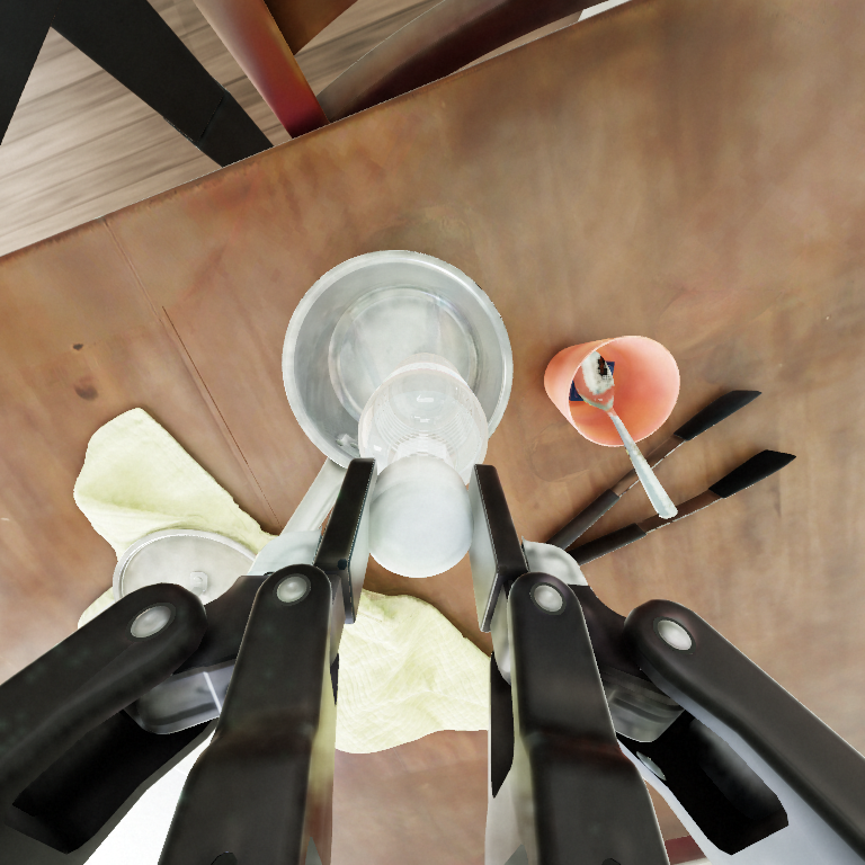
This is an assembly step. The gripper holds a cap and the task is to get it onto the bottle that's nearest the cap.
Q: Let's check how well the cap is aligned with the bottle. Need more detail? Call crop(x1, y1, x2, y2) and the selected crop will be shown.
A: crop(320, 380, 510, 570)
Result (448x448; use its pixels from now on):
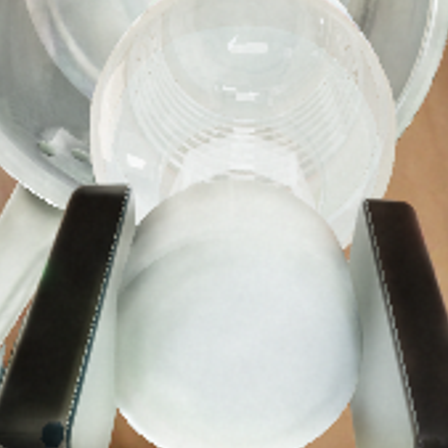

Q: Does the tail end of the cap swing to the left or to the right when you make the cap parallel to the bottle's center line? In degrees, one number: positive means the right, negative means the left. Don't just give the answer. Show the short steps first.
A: Leading end at (233, 287)
10 mm back along its center line: (232, 327)
If it were straight, that would be at (231, 328)
The difference has a component of 1.7 px to the right
At about 8.53 px/mm, that's 1.7 / 8.53 = 0.2 mm
Its tail end leans asin(0.2 / 10) = 1° that way, so its leading end points to the left
Answer: -1

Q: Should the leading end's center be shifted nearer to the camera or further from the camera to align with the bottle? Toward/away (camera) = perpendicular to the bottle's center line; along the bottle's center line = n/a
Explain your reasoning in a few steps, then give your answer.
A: Leading end at (233, 287), bottle at (239, 233)
Gap along the axis ≈ 19.9 mm
Pushed straight on, it lands at (236, 223)
Its miss has a component of 9.4 px nearer to the camera
Scale that way ≈ 6.0 px/mm
Offset = 9.4 / 6.0 = 1.6 mm
Answer: further
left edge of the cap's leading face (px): (116, 283)
